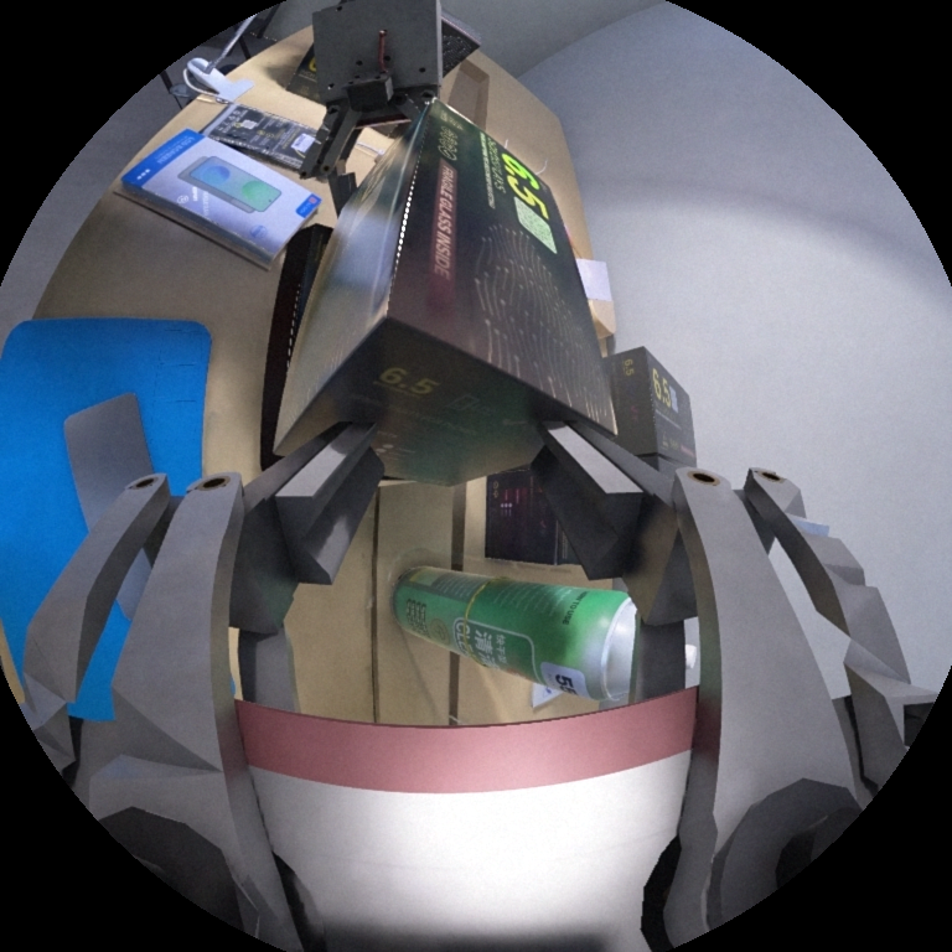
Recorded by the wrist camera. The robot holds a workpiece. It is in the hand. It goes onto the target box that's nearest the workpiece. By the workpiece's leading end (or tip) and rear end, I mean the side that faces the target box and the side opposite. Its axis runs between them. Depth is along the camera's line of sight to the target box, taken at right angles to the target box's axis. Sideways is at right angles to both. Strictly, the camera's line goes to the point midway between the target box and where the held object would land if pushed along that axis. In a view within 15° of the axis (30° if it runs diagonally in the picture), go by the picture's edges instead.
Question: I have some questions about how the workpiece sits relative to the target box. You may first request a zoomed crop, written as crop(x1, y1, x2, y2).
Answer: crop(160, 60, 610, 510)
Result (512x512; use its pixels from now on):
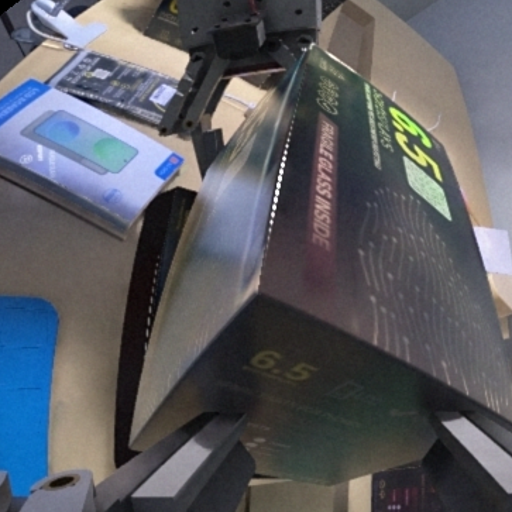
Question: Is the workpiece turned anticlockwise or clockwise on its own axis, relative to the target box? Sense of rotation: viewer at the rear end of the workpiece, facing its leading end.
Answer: clockwise
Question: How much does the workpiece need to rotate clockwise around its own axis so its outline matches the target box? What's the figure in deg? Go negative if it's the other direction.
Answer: -9.2
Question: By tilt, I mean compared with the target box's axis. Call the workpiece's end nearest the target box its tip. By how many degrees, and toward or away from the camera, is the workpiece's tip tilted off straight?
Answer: 6.4 degrees, toward the camera.
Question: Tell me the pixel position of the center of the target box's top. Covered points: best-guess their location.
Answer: (234, 322)
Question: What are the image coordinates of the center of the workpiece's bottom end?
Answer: (255, 302)
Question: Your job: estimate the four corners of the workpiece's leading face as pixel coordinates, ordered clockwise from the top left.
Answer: (207, 170), (331, 234), (329, 487), (127, 449)
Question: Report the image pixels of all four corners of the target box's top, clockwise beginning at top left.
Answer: (174, 184), (304, 228), (308, 479), (141, 480)
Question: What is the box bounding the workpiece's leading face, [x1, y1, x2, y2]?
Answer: [127, 170, 331, 487]
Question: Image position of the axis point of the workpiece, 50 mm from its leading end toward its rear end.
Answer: (317, 243)
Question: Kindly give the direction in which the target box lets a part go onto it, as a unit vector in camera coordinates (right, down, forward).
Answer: [-0.68, 0.08, 0.73]
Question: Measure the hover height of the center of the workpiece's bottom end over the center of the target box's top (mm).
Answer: 25 mm
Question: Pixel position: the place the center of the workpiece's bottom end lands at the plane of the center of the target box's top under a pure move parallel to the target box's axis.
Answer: (233, 321)
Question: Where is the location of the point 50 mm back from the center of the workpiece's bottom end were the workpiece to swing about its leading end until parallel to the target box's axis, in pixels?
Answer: (316, 255)
